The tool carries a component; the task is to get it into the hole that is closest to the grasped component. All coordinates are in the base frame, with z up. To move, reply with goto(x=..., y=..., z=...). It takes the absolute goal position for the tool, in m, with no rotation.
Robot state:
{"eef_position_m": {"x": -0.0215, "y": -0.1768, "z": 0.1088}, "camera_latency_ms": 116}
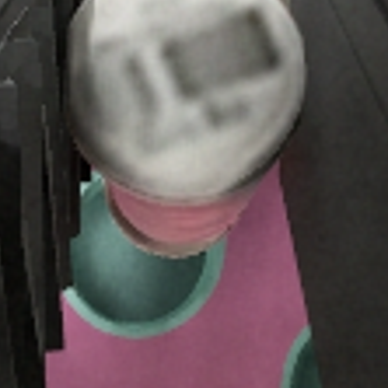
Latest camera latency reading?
116 ms
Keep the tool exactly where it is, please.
goto(x=-0.0215, y=-0.1768, z=0.1088)
